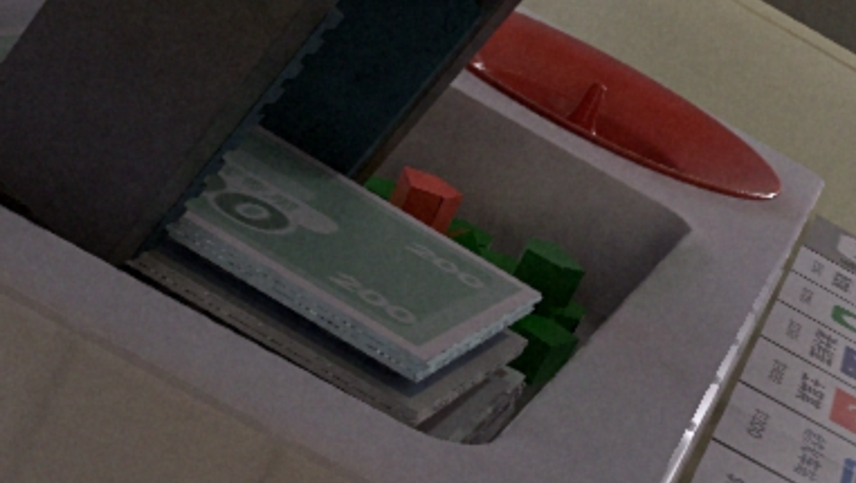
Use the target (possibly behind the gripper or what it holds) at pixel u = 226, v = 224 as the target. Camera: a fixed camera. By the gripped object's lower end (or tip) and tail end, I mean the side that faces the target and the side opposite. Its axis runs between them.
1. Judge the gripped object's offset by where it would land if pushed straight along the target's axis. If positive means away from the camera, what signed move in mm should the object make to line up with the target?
-3.2 mm
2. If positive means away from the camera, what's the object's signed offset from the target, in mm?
+3.2 mm
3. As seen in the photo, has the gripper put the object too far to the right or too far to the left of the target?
It has put it too far to the left.
